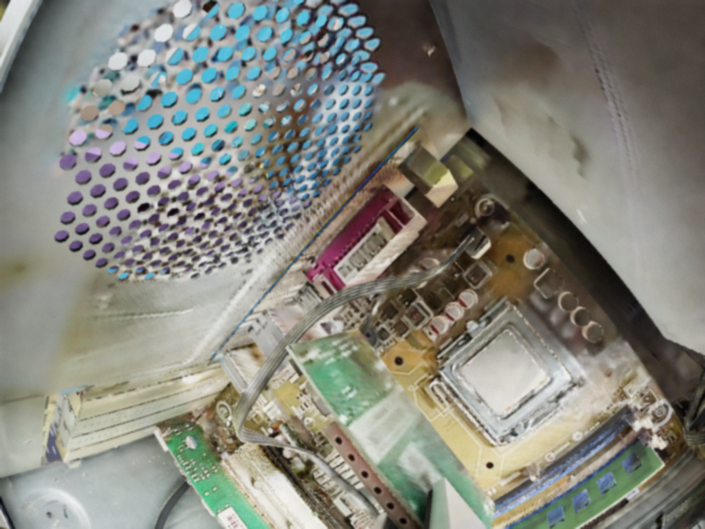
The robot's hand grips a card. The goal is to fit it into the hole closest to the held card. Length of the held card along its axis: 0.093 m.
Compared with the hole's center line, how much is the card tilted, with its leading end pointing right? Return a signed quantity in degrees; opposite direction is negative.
3
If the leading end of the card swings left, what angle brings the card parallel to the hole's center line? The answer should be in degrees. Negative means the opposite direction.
3
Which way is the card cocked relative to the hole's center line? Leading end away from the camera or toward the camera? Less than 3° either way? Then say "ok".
ok
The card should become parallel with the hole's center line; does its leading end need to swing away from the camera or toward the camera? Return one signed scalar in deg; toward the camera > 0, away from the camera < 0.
0
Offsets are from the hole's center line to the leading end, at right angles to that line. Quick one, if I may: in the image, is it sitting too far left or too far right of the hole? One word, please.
right
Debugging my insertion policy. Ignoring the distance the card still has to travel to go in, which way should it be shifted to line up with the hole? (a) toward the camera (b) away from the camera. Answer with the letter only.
a
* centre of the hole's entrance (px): (181, 220)
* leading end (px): (320, 342)
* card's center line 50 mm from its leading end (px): (407, 460)
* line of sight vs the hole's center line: 50°
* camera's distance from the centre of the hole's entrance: 13.3 cm
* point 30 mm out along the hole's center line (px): (218, 281)
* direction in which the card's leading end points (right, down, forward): [-0.58, -0.75, 0.32]
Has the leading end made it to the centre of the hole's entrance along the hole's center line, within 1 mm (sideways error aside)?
no
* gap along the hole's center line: 62.6 mm
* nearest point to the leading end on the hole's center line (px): (274, 363)
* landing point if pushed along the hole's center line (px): (228, 219)
